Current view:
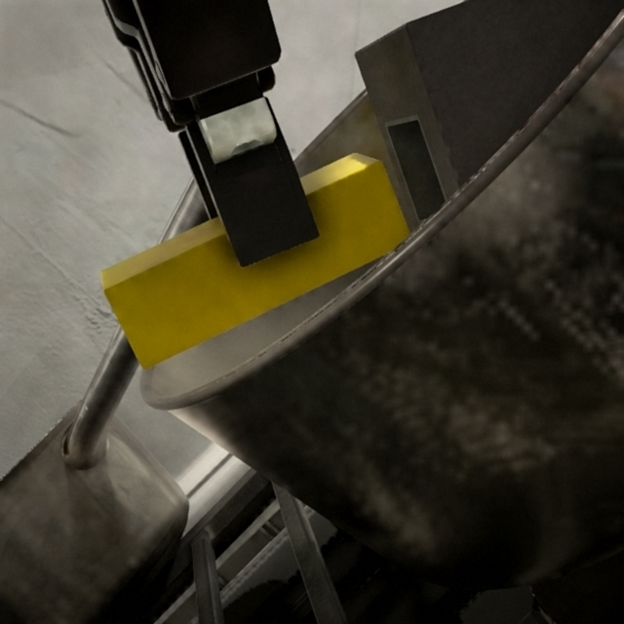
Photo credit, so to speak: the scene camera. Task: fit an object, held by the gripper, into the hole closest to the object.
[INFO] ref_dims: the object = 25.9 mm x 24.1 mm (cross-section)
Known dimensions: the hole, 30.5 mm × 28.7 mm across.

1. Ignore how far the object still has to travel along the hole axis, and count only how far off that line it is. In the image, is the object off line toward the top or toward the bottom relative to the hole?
Toward the bottom
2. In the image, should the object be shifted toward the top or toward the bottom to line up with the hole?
Toward the top
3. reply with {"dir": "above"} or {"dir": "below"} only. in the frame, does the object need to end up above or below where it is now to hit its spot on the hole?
{"dir": "above"}
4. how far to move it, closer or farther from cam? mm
closer, 7.9 mm
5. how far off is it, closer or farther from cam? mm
farther, 7.9 mm
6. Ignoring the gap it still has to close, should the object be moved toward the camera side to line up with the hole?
Yes
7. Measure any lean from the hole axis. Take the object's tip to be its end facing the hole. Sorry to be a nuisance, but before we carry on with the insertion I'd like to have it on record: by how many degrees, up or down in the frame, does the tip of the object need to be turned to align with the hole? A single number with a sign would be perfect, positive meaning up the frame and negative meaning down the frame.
-4°
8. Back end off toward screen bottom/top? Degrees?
Toward screen bottom, 4°
